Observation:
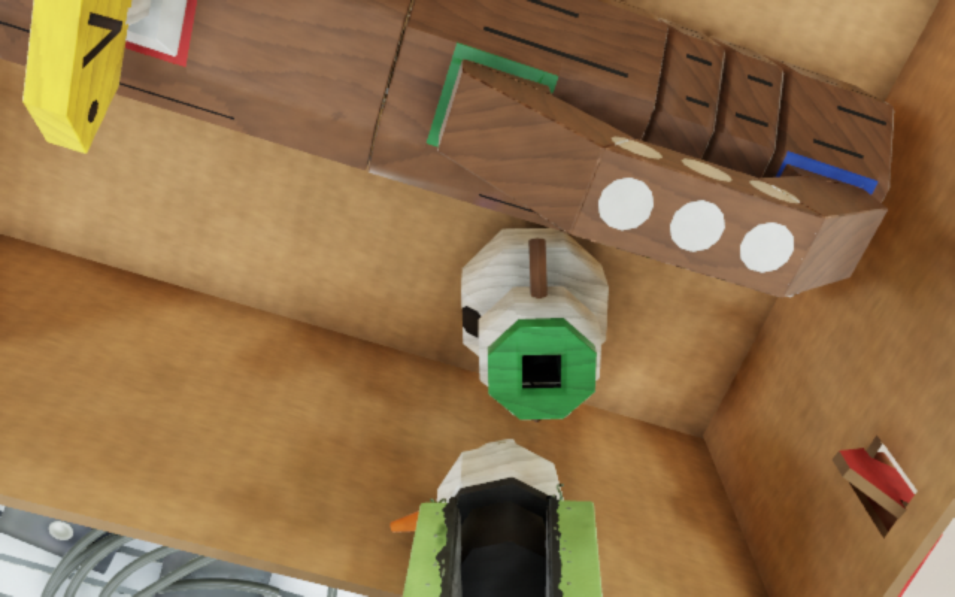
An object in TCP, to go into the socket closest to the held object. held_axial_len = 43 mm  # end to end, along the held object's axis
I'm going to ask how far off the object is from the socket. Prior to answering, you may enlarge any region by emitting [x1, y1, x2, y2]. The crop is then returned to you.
[390, 330, 630, 570]
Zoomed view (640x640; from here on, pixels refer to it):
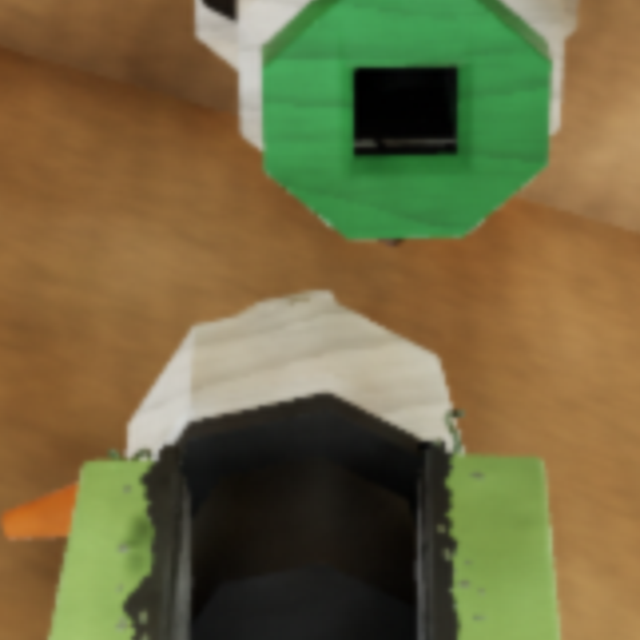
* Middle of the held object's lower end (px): (296, 323)
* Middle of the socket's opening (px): (406, 119)
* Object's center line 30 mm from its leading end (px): (300, 551)
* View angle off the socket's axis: 31 degrees
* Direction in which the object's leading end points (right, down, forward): [0.01, -0.38, 0.93]
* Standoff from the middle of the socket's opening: 15.0 mm
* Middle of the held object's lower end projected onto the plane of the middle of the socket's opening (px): (292, 222)
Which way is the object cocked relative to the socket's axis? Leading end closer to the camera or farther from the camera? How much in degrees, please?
Farther, 4 degrees
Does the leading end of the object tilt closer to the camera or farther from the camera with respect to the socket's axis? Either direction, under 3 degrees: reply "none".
Farther
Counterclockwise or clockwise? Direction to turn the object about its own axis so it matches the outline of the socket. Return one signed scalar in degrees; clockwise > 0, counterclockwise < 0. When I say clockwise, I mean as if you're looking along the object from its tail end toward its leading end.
13
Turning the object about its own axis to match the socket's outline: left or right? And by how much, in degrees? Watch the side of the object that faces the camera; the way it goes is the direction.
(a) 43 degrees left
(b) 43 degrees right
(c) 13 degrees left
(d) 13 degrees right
d
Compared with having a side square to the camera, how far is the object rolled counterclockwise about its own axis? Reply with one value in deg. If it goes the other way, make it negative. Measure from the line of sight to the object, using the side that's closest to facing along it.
13
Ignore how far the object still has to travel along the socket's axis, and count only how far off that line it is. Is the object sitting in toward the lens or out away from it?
out
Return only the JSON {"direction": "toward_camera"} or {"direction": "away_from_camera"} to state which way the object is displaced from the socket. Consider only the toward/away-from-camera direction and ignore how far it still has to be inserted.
{"direction": "away_from_camera"}
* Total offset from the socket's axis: 14.5 mm
